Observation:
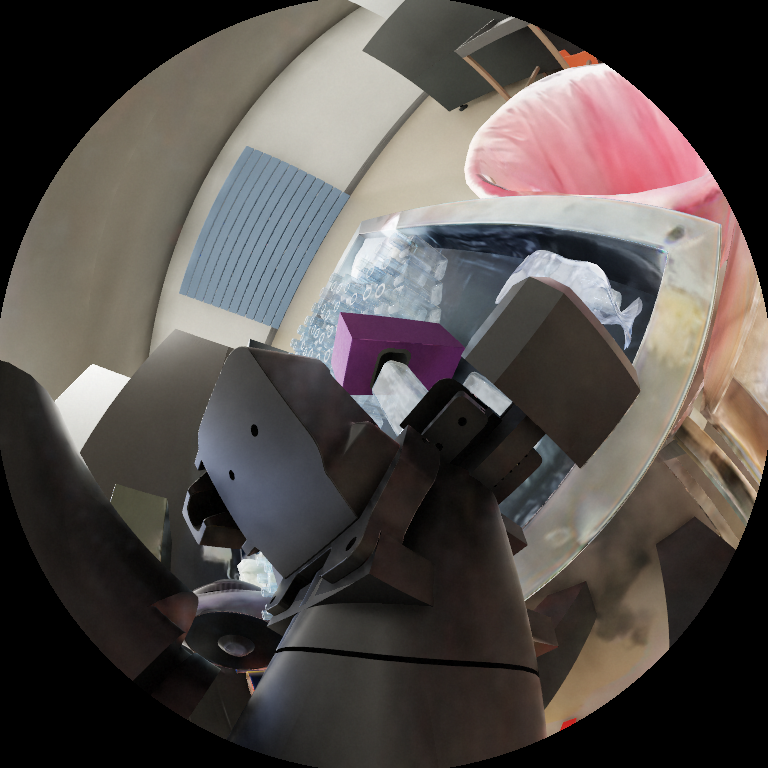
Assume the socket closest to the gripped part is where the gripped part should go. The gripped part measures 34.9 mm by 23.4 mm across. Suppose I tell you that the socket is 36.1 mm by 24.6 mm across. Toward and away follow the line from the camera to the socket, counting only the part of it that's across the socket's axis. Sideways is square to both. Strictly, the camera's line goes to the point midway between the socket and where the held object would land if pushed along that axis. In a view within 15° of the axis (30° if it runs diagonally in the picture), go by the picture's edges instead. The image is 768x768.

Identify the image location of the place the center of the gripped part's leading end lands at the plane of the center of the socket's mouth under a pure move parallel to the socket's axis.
(387, 376)

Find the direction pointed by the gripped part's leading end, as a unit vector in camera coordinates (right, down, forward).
[-0.36, -0.55, 0.75]

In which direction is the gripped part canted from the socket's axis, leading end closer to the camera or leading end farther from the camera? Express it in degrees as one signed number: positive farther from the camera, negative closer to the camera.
2

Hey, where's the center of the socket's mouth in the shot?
(390, 371)

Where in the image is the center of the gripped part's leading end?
(388, 378)

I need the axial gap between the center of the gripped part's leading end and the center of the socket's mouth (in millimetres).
3.1

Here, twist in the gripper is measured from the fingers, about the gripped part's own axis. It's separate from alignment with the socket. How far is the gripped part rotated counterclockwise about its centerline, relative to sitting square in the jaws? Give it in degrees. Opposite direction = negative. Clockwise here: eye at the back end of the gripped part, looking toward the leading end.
14

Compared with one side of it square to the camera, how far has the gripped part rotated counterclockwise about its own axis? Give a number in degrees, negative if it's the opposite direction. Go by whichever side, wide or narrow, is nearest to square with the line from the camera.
35

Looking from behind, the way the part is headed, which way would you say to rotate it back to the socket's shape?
Counterclockwise.

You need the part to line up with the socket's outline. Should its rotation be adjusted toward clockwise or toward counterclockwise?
It should be adjusted toward counterclockwise.

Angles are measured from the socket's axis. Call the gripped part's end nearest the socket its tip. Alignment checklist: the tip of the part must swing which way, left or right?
right

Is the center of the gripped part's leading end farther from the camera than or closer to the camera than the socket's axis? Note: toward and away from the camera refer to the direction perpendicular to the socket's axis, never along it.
Farther

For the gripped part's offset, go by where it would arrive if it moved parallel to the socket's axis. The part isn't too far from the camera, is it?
Yes, it is.

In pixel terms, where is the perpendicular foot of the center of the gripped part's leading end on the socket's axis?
(391, 373)

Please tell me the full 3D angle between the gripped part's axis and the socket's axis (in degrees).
4
